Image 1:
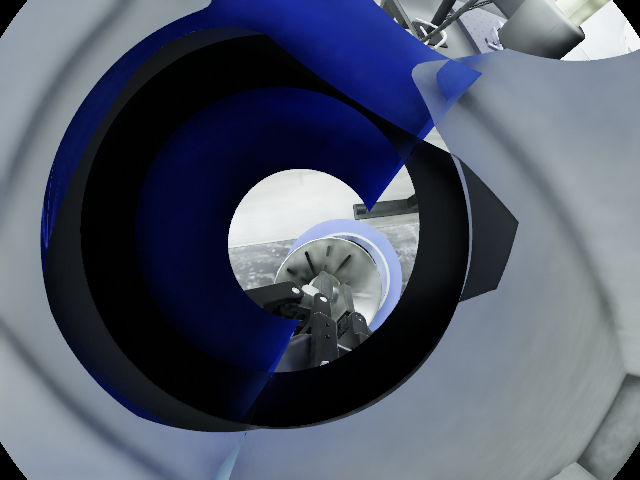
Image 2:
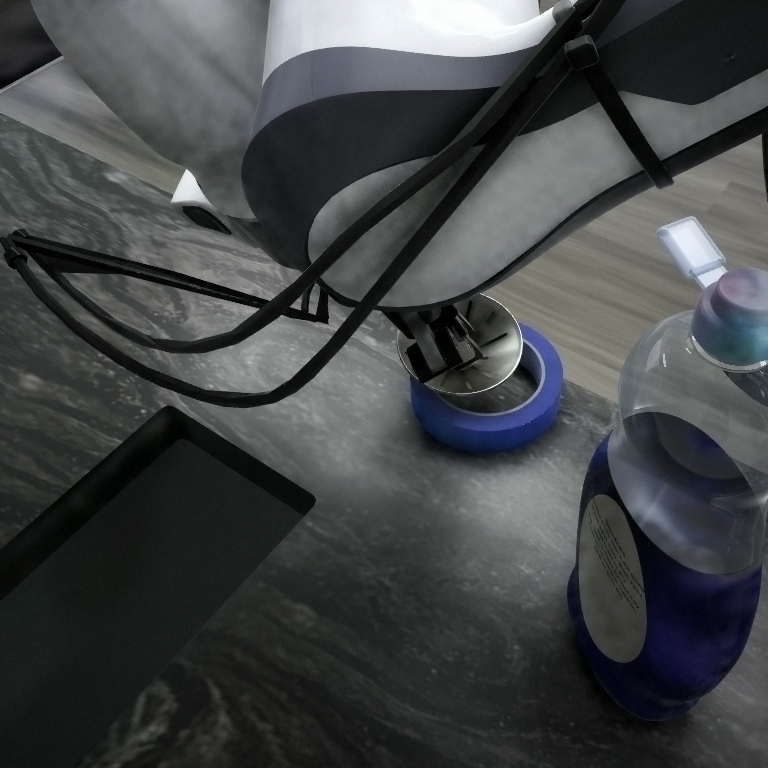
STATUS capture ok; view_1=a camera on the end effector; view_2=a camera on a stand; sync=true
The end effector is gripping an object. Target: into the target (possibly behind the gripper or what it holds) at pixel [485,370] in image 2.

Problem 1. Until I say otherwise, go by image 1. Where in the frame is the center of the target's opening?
(344, 280)
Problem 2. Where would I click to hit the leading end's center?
(324, 291)
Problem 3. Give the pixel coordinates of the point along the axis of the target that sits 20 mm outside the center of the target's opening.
(349, 281)
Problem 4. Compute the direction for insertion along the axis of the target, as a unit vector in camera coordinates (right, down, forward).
[-0.09, 0.11, 0.99]
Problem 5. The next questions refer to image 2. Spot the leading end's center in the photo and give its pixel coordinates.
(458, 354)
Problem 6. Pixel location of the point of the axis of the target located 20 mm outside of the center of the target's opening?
(486, 350)
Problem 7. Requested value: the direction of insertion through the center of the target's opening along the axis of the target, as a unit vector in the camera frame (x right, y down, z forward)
[0.07, 0.65, 0.75]
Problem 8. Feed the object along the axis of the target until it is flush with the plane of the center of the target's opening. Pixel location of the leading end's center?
(458, 363)
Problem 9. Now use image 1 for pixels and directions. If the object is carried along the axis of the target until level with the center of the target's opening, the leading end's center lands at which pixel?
(323, 290)
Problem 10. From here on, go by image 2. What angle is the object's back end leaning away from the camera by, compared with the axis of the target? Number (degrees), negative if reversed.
-10
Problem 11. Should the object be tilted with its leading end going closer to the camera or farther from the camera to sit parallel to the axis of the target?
closer
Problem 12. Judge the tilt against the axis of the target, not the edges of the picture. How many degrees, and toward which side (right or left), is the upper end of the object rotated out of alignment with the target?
3° to the right
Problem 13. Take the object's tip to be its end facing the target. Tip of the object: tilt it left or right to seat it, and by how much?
Right by 3°
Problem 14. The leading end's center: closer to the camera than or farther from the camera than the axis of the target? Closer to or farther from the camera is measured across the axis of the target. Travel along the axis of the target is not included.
farther
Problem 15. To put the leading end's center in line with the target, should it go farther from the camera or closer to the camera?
closer
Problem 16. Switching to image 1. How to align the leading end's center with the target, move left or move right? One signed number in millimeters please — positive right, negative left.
18.0
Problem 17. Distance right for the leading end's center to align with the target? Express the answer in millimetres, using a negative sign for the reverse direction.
18.0
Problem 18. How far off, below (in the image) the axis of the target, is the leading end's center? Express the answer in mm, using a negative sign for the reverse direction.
8.1
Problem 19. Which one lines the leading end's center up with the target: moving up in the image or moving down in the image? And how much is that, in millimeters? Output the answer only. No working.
up, 8.1 mm
